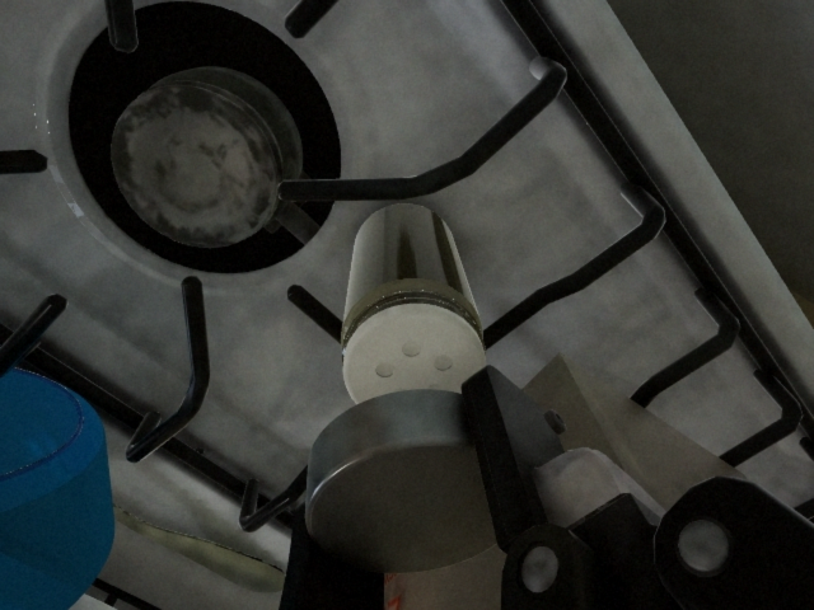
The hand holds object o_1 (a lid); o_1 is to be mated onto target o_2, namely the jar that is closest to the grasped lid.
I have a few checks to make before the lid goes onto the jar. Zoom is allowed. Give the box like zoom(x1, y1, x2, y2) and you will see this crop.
zoom(190, 200, 600, 610)
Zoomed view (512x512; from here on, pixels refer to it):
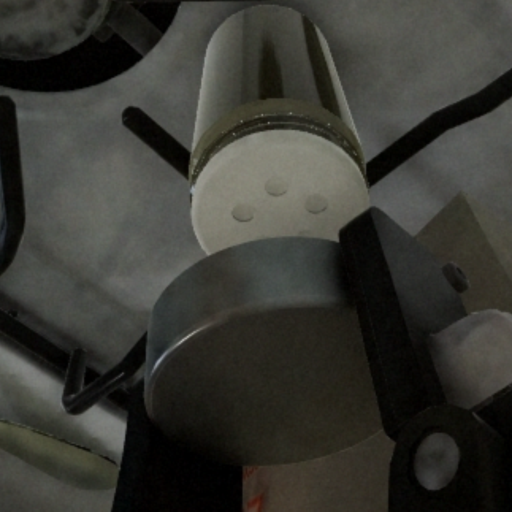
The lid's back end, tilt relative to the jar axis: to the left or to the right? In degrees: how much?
4 degrees right
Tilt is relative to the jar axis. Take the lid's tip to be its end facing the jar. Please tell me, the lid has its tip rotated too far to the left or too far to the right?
Too far to the left.
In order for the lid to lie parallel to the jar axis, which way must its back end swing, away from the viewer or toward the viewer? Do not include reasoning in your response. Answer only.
Toward
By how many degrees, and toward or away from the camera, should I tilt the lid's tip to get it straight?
8 degrees, away from the camera.
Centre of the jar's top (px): [281, 217]
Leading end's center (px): [277, 327]
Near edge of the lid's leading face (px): [270, 235]
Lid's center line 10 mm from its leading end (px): [284, 377]
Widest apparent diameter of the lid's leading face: 256 px
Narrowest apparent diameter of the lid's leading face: 163 px
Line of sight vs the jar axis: 36 degrees
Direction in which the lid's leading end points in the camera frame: [-0.11, -0.57, 0.81]
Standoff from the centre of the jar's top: 31.8 mm
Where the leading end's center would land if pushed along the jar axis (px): [270, 220]
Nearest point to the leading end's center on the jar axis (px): [290, 324]
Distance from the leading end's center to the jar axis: 2.4 mm
